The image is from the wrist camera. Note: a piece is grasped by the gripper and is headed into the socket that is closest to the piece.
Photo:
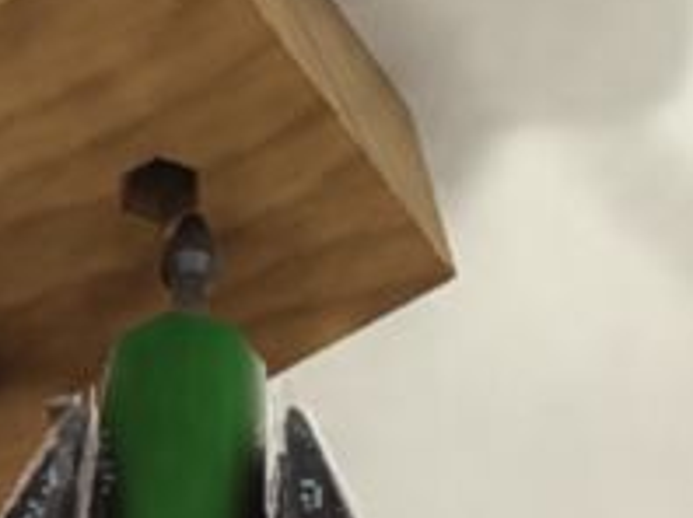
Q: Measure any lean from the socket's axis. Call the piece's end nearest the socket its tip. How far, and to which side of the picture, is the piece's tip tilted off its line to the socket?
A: 4° to the right
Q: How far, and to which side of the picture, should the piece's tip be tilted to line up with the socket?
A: 4° to the left
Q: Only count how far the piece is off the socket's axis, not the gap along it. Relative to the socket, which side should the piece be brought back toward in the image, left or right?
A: Left
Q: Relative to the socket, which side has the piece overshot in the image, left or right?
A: Right
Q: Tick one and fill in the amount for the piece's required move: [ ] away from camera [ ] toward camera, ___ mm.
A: Toward camera, 2 mm
